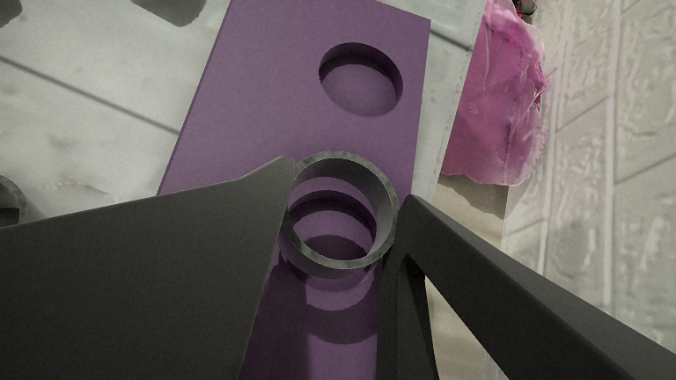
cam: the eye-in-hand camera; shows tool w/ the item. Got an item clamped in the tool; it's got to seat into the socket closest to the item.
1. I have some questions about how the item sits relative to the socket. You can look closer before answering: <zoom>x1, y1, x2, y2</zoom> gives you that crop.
<zoom>190, 130, 420, 360</zoom>
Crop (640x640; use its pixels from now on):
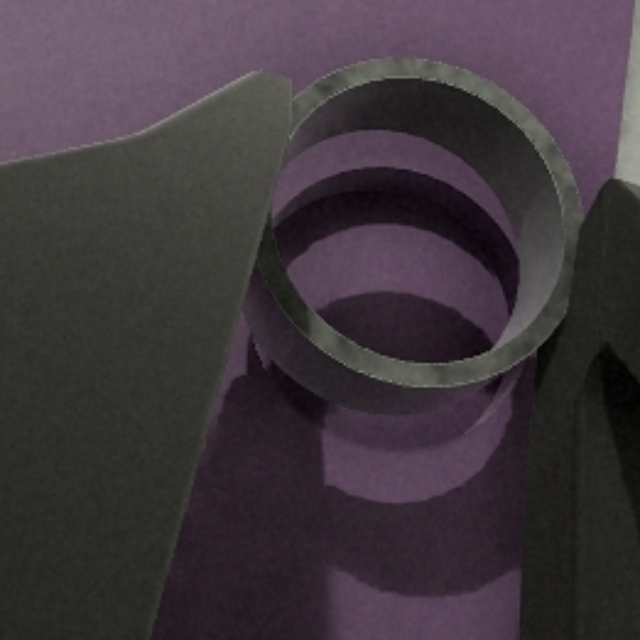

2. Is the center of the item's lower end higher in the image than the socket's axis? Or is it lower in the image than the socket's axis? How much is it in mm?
0.2 mm higher
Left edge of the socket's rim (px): x=247, y=291
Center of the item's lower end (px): x=388, y=256
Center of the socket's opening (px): x=393, y=302
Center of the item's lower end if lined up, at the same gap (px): x=428, y=262
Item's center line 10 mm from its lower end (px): x=418, y=218
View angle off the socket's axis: 21.5°

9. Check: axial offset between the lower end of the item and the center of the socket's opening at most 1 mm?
No
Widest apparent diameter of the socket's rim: 294 px
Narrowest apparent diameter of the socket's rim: 272 px
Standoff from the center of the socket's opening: 12.5 mm
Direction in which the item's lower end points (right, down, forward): [-0.25, 0.37, 0.89]
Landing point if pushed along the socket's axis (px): x=357, y=297
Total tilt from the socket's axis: 0.3°
